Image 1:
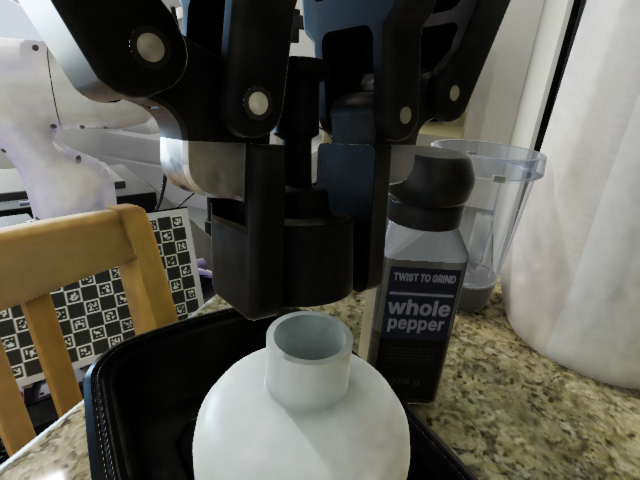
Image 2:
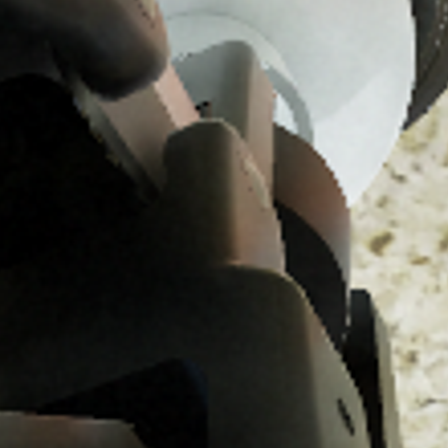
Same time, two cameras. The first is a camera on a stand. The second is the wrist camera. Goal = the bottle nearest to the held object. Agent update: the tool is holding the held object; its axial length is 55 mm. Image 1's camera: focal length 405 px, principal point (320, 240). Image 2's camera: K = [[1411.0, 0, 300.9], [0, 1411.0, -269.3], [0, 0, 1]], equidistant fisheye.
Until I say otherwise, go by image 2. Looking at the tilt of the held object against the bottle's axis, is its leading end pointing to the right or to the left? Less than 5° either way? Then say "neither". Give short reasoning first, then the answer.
Leading end at (223, 226)
10 mm back along its center line: (214, 268)
If it were straight, that would be at (234, 266)
The difference has a component of 19.7 px to the left
At about 9.87 px/mm, that's 19.7 / 9.87 = 2.0 mm
Its back end leans asin(2.0 / 10) = 12° that way, so its leading end points to the right
So: right

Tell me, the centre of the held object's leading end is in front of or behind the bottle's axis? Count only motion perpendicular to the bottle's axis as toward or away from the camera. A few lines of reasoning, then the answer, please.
Image 2: leading end at (223, 226), bottle at (212, 147)
Image 1: leading end at (299, 288), bottle at (309, 335)
Let g be the gap along the axis, d the offset away from image 2's camera, and s the offset to the right in image 2
s ≈ -1.2 mm
In image 2 it looks 8.7 mm out along the axis: 0.38 g + 0.93 d + 0.01 s = 8.7
In image 1 it looks 11.6 mm out along the axis: 0.8 g - 0.27 d - 0.53 s = 11.6
Solving: g = 14.8 mm, d = 3.3 mm
So: behind
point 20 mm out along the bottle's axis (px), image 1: (314, 271)
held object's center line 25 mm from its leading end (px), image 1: (298, 192)
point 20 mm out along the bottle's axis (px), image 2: (232, 216)
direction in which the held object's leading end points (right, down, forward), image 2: [0.04, -0.10, 0.99]
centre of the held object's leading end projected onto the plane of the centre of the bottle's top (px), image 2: (209, 175)
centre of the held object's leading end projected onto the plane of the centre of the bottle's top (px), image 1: (297, 335)
